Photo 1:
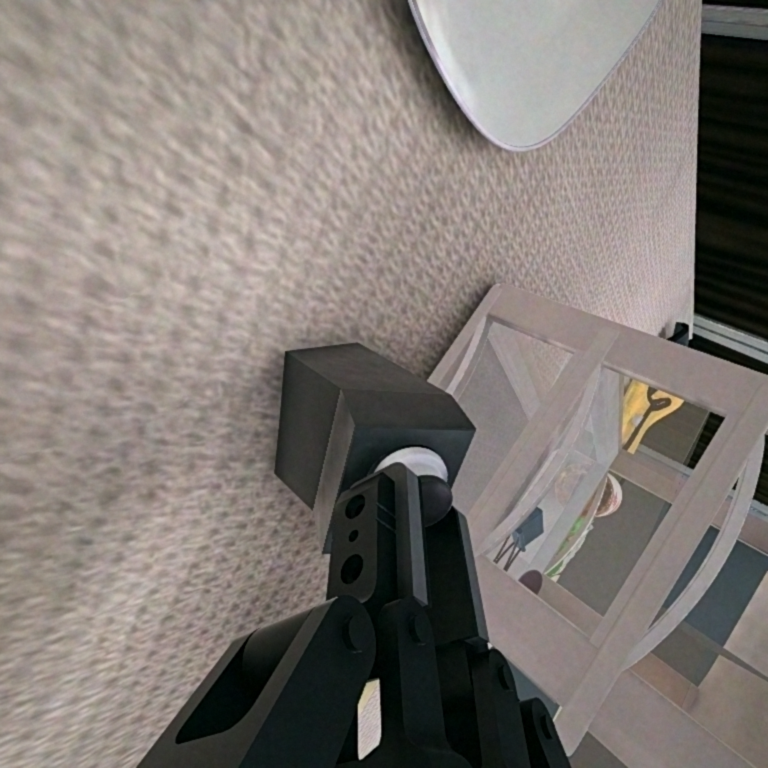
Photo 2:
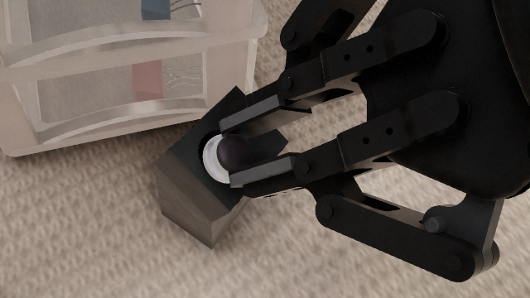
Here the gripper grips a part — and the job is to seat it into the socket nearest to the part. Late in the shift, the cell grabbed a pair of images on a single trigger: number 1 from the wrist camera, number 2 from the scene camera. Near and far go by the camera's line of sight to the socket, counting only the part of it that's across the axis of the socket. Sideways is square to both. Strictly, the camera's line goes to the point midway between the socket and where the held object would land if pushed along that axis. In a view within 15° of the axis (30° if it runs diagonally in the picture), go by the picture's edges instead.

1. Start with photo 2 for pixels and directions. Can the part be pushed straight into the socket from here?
No. Tilt the part's back end 4° toward the top of the picture, pivoting on its leading end. Move the part 2.1 mm toward the top of the picture and 3.9 mm away from the viewer. Then push it straight in.
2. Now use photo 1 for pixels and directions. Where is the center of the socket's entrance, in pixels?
(404, 476)
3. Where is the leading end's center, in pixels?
(408, 475)
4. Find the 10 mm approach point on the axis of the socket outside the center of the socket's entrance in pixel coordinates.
(414, 499)
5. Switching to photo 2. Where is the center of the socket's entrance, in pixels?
(223, 155)
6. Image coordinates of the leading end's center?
(224, 159)
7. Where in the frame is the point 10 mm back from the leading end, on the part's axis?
(234, 154)
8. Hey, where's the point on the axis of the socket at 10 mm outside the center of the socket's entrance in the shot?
(232, 147)
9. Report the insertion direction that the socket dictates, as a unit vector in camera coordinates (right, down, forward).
[-0.50, 0.34, 0.79]
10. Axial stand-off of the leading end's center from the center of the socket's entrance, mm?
4.3 mm
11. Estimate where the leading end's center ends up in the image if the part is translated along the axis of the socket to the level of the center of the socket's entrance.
(220, 162)
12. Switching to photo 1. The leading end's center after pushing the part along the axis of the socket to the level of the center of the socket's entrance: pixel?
(403, 466)
